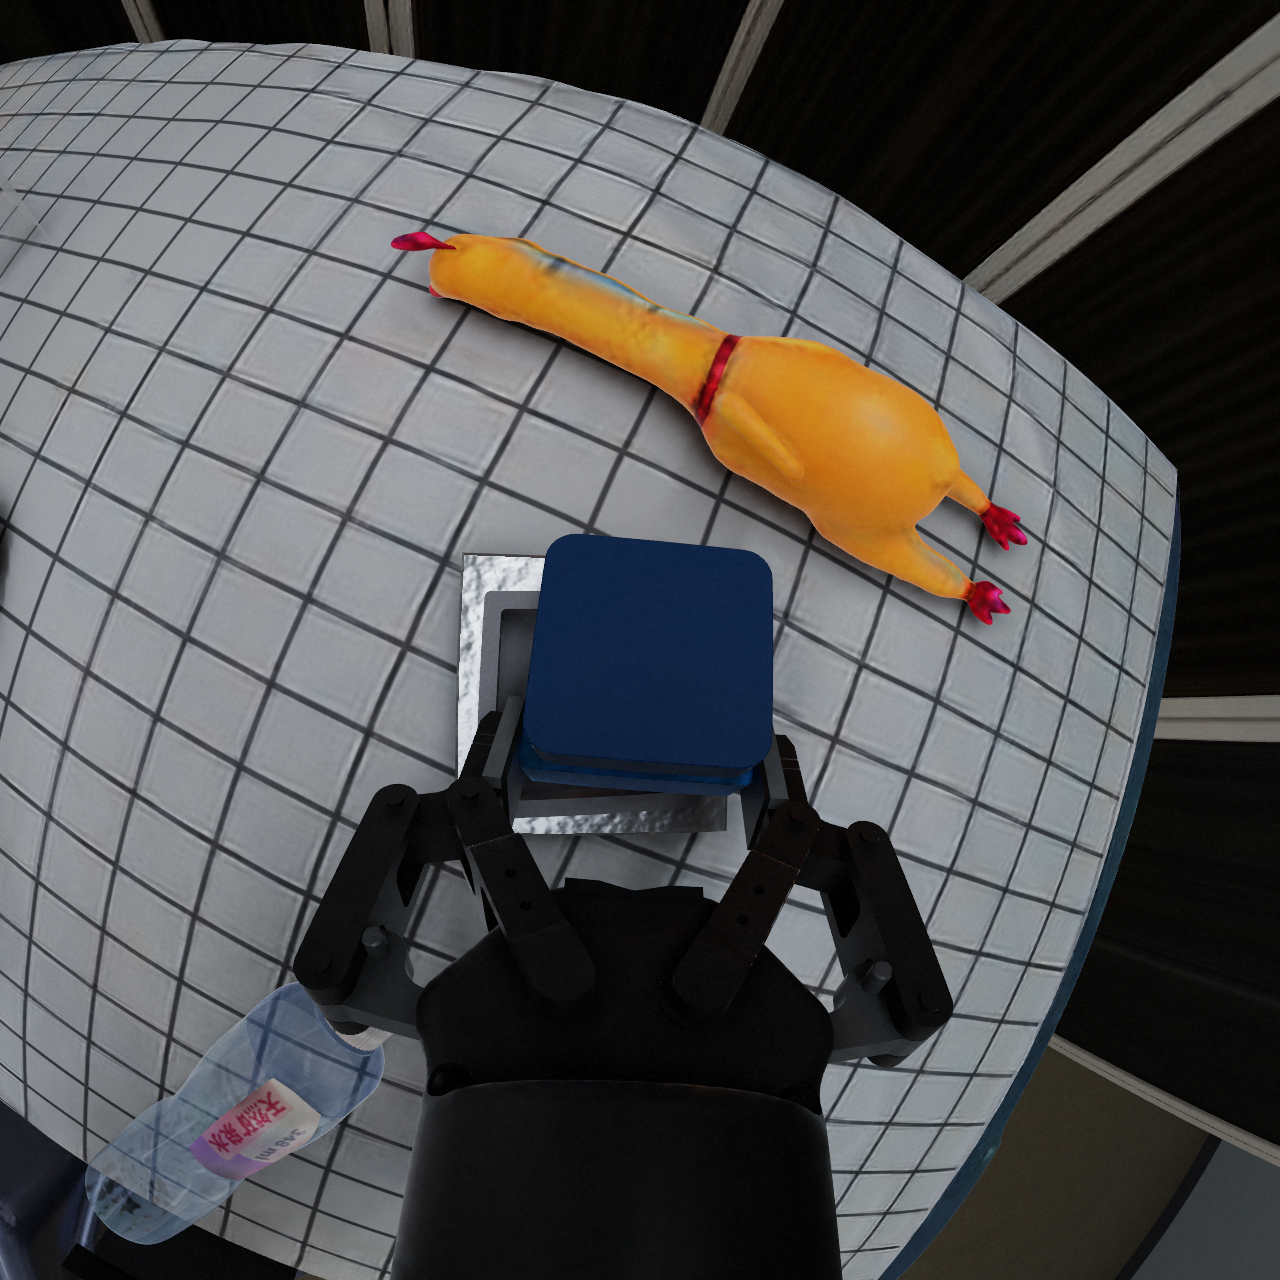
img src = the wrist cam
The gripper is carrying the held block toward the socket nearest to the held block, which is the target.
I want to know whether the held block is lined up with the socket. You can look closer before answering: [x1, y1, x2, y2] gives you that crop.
[430, 460, 870, 900]
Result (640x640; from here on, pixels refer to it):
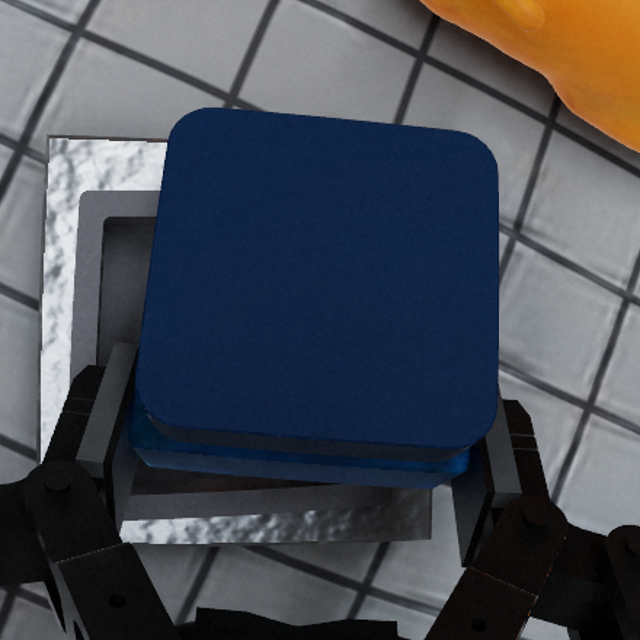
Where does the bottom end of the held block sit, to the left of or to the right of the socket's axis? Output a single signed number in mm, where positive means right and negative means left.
+15
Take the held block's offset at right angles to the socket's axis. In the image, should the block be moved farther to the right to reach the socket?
No
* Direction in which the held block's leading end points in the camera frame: [-0.06, 0.34, 0.94]
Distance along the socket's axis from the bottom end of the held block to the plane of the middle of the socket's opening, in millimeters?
Unclear from nearly end-on: probably 10 to 34 mm. A side view would settle it.
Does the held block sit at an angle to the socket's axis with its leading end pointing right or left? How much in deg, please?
Right, 7°
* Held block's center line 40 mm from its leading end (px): (322, 286)
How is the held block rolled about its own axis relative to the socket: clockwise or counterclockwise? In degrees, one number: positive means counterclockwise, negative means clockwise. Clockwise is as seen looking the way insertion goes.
-8
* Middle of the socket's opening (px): (232, 355)
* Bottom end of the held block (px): (308, 341)
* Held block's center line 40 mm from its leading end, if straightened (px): (349, 342)
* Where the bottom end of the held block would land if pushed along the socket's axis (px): (292, 340)
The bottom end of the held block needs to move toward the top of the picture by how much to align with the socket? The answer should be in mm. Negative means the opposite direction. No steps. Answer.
-4
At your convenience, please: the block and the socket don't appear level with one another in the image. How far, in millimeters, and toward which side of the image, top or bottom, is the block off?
Toward the top, 4 mm
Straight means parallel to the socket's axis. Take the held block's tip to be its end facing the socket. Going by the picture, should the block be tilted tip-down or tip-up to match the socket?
tip-up
